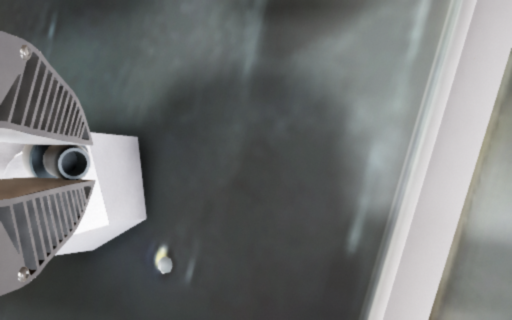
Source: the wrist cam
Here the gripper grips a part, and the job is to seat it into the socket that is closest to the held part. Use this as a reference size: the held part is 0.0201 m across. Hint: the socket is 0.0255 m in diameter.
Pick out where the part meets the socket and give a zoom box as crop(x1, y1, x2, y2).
crop(0, 40, 210, 250)
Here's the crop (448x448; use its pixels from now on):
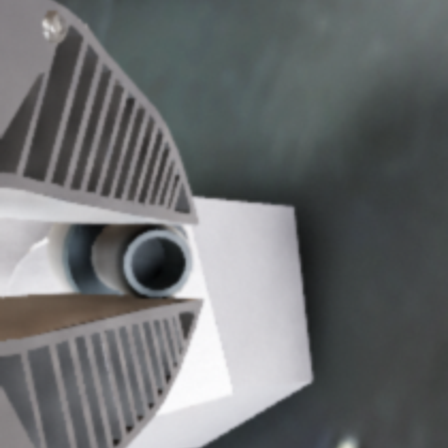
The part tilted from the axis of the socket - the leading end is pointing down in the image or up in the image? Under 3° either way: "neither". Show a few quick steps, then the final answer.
Leading end at [109, 249]
30 mm back along its center line: [156, 263]
If it were straight, that would be at [134, 233]
The difference has a component of 28.4 px down in the image
At about 6.76 px/mm, that's 28.4 / 6.76 = 4.2 mm
Its back end leans asin(4.2 / 30) = 8° that way, so its leading end points up in the image
=> up
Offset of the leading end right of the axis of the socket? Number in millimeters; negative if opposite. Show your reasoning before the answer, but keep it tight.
Leading end at [109, 249], socket at [87, 302]
Gap along the axis ≈ 4.2 mm
Pushed straight in, it lands at [105, 251]
Its miss has a component of 16.4 px right
Scale that way ≈ 6.2 px/mm
Offset = 16.4 / 6.2 = 2.6 mm
=> 2.6
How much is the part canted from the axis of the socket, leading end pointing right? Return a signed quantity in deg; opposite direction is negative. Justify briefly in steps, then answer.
Leading end at [109, 249]
30 mm back along its center line: [156, 263]
If it were straight, that would be at [134, 233]
The difference has a component of 23.6 px right
At about 7.08 px/mm, that's 23.6 / 7.08 = 3.3 mm
Its back end leans asin(3.3 / 30) = 6° that way, so its leading end points left
=> -6
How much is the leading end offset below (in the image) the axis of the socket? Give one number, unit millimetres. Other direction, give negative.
-8.7
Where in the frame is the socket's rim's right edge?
[166, 303]
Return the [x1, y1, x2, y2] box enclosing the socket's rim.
[6, 228, 164, 377]
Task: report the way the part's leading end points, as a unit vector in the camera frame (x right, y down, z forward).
[-0.54, -0.07, 0.84]
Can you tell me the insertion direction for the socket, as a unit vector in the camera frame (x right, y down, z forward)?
[-0.45, 0.07, 0.89]
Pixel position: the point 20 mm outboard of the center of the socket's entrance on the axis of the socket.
[101, 297]
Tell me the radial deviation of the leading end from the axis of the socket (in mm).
9.1 mm
